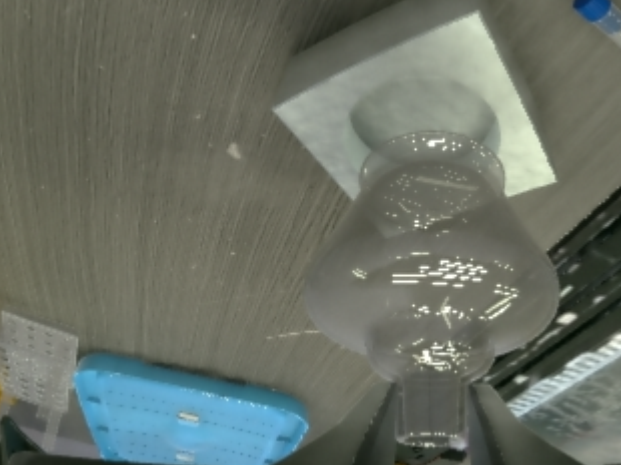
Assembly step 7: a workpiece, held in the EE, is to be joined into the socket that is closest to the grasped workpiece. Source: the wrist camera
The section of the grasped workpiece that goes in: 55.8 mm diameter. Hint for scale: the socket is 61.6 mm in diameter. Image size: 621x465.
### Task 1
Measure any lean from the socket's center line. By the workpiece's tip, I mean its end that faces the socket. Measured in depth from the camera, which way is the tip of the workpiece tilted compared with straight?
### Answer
Toward the camera

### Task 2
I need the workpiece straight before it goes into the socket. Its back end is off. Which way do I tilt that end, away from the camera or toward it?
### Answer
Toward the camera.

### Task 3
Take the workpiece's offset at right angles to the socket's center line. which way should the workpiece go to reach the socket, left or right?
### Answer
left

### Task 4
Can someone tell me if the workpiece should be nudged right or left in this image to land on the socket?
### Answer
It should be nudged left.

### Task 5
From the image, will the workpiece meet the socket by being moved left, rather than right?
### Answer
Yes

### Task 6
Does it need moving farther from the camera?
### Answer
Yes.
